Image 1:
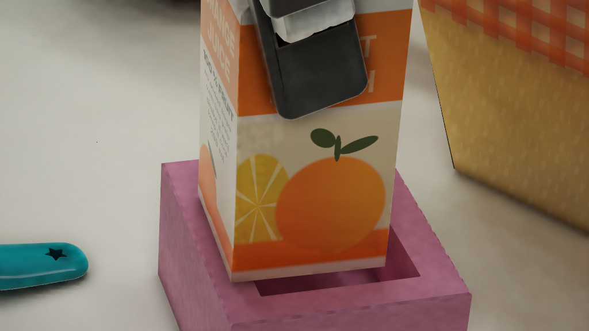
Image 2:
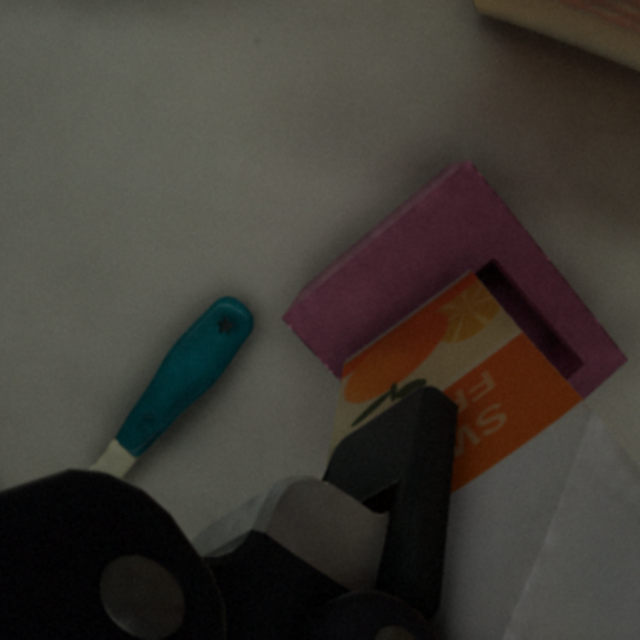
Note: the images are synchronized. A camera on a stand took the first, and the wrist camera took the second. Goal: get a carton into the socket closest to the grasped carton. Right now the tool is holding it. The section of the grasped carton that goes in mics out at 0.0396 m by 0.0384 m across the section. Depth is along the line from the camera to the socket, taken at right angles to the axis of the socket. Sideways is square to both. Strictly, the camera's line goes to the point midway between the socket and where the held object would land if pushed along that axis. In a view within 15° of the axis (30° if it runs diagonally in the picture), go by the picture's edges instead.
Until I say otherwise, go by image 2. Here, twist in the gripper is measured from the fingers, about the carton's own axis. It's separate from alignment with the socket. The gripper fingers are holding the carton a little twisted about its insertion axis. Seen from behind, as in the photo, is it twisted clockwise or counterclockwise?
Clockwise
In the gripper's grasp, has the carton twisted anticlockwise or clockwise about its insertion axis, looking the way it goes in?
Clockwise
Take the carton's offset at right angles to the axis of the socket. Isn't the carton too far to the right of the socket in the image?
No
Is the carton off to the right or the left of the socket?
It's off to the left.
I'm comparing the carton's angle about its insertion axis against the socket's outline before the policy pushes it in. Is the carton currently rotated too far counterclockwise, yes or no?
No.
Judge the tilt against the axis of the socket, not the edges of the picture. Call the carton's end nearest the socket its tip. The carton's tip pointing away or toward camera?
toward
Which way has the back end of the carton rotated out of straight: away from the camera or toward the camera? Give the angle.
Away from the camera, 2°
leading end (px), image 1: [289, 228]
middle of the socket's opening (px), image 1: [316, 239]
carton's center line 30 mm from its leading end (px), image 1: [296, 130]
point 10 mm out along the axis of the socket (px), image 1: [319, 206]
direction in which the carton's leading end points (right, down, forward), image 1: [-0.06, 0.82, 0.57]
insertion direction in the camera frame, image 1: [-0.06, 0.83, 0.55]
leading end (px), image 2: [452, 369]
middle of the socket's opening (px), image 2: [480, 364]
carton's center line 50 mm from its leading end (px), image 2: [496, 480]
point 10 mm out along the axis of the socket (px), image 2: [488, 378]
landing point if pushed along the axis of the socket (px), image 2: [452, 367]
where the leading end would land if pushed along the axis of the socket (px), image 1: [289, 232]
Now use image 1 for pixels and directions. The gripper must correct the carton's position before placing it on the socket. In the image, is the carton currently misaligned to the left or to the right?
To the left
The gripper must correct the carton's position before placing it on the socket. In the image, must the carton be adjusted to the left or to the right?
To the right
